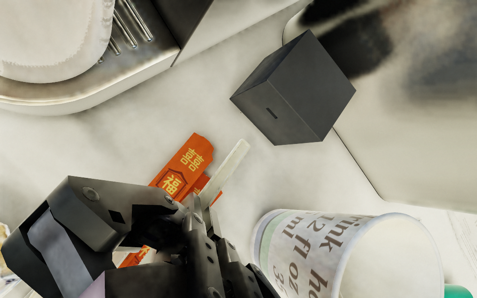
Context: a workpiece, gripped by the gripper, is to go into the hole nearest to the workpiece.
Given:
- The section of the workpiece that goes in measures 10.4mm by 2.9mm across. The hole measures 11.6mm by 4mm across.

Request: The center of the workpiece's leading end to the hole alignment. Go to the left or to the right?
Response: Right

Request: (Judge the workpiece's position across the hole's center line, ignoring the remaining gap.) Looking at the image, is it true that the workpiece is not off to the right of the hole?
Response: Yes

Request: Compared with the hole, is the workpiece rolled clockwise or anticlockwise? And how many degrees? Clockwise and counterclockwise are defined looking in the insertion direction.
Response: Unclear from this view: somewhere between 21° clockwise and 12° anticlockwise. I'd look again from closer, or from another side.

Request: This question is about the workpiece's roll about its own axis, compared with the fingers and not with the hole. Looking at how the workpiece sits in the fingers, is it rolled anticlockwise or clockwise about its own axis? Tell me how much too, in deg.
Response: Unclear from this view: somewhere between 24° clockwise and 10° anticlockwise. A closer look or another angle would help.

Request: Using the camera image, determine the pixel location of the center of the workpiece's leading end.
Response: (246, 142)

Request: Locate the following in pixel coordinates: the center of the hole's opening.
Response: (271, 113)

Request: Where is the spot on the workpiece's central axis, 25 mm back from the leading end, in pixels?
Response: (226, 169)

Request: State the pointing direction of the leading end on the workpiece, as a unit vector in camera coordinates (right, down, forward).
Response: [0.56, -0.77, 0.32]

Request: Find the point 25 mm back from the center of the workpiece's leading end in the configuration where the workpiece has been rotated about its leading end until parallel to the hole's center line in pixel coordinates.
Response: (225, 168)

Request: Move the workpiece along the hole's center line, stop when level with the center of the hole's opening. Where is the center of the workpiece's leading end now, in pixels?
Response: (270, 111)

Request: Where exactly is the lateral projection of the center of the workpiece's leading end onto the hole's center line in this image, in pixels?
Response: (247, 143)
